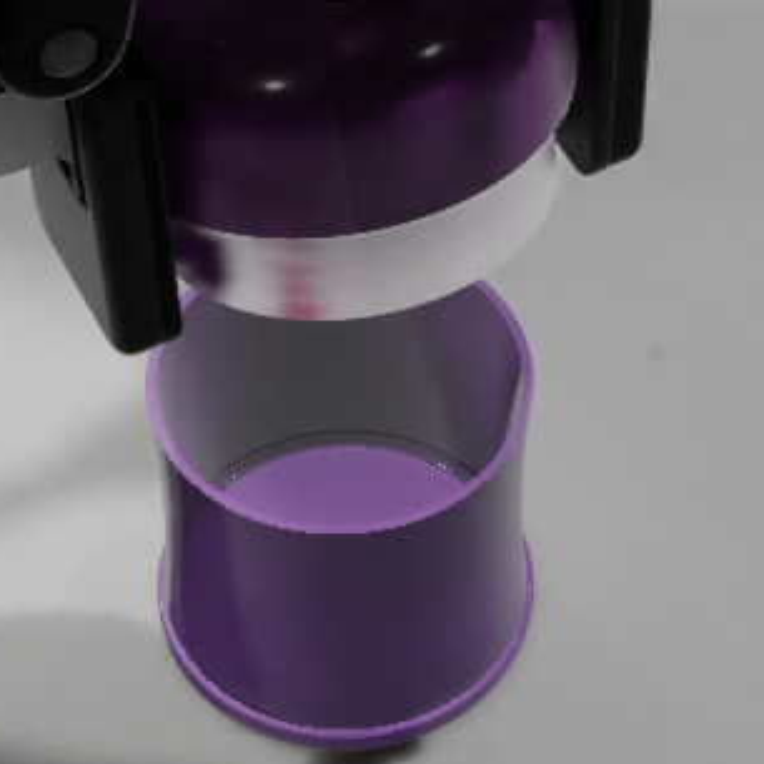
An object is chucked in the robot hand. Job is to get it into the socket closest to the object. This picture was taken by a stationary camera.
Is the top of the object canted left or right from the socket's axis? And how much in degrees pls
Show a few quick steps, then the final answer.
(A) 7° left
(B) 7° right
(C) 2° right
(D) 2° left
Bottom at (352, 188)
20 mm back along its center line: (323, 15)
If it were straight, that would be at (349, 39)
The difference has a component of 25.1 px left
At about 10.89 px/mm, that's 25.1 / 10.89 = 2.3 mm
Its top leans asin(2.3 / 20) = 7° that way, so its bottom points right
Final answer: A
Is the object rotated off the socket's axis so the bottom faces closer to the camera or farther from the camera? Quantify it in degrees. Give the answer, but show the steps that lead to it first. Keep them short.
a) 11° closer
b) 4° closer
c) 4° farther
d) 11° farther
If it were straight, the object would be seen about 43° from end-on
It's seen about 54° from end-on
Its top leans 54 - 43 = 11° farther from the camera, so its bottom points closer to the camera
Final answer: a
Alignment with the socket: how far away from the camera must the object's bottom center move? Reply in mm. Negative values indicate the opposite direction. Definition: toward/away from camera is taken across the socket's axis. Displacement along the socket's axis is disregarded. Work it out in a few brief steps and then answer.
Bottom at (352, 188), socket at (339, 376)
Gap along the axis ≈ 42.6 mm
Pushed straight in, it lands at (358, 455)
Its miss has a component of 78.8 px closer to the camera
Scale that way ≈ 7.1 px/mm
Offset = 78.8 / 7.1 = 11.1 mm
Final answer: 11.1
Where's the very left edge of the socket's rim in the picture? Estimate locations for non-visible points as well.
(155, 381)
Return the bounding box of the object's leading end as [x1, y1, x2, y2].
[150, 70, 556, 320]
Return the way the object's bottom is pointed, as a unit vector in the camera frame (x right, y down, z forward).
[0.12, 0.74, 0.67]
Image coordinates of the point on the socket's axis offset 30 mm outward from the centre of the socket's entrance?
(334, 193)
